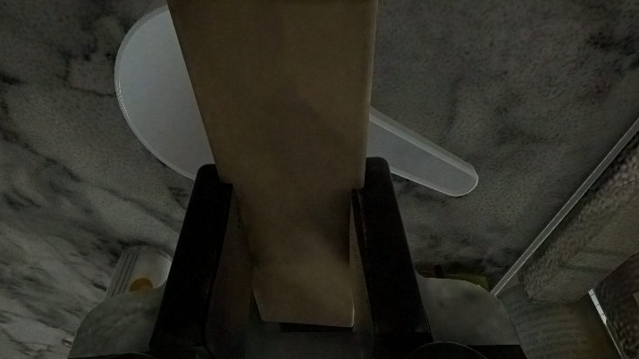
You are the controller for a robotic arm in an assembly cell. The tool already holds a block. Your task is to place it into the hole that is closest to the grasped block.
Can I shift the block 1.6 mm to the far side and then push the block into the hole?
Not yet. Roll the block 5° counterclockwise, as seen from its tail end. Then make that move, and push it straight in.
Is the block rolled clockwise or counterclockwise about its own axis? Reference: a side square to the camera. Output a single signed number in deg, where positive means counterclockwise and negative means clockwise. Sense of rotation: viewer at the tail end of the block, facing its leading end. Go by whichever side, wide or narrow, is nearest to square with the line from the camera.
-11
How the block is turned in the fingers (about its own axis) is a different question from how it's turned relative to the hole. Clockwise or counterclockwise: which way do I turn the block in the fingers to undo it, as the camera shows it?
counterclockwise
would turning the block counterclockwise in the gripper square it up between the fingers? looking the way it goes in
yes
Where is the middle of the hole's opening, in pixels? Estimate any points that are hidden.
(311, 307)
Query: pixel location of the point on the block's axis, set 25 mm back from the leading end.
(304, 242)
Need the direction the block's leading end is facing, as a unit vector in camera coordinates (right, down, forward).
[0.04, 0.62, 0.78]
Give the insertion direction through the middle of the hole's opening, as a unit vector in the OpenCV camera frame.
[0.05, 0.61, 0.79]
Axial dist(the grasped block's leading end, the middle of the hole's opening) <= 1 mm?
no
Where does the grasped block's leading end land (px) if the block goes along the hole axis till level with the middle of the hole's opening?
(311, 312)
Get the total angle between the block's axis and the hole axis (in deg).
1
